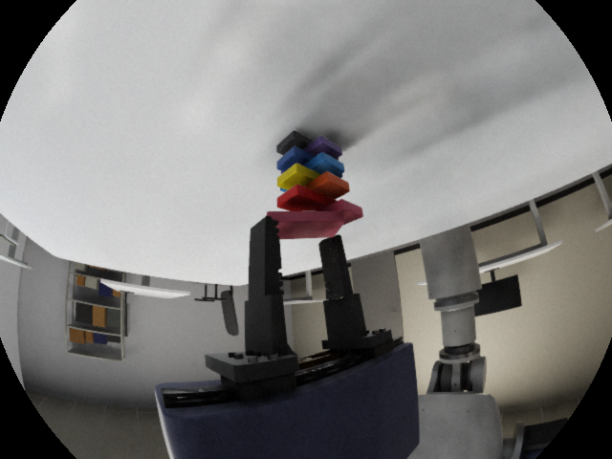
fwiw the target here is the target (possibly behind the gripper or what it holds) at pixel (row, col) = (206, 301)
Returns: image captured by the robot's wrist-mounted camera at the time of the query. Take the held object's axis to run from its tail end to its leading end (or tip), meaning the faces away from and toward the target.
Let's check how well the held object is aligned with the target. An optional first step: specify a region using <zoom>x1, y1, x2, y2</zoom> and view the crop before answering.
<zoom>260, 160, 380, 280</zoom>
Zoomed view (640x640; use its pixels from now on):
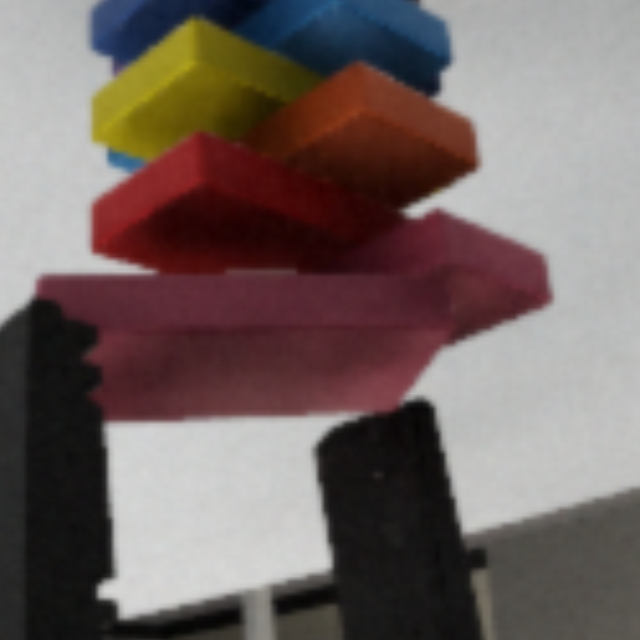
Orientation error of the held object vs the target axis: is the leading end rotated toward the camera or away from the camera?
away
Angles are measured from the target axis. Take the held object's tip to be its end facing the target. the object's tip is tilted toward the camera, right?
no
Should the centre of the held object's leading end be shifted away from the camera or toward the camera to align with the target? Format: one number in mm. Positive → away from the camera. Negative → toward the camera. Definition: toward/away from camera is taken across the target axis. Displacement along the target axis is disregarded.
0.4
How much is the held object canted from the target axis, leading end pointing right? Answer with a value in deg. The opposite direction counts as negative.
-7
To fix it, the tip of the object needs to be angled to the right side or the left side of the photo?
It needs to be angled to the right side.
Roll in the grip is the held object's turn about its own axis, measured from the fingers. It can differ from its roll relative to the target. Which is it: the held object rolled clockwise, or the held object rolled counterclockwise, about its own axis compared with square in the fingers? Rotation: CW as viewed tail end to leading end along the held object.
counterclockwise
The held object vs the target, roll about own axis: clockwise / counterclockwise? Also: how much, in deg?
counterclockwise, 26°
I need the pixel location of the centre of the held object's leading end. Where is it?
[228, 322]
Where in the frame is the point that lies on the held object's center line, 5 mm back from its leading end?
[236, 363]
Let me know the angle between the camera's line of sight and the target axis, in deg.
64°
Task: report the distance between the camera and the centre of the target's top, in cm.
13.0 cm
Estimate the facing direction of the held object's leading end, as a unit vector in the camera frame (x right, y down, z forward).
[-0.18, -0.86, 0.47]
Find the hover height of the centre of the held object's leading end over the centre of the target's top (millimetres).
9.0 mm
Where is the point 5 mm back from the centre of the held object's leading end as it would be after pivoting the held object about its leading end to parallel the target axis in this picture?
[230, 366]
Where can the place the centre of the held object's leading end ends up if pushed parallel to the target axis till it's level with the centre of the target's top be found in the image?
[224, 246]
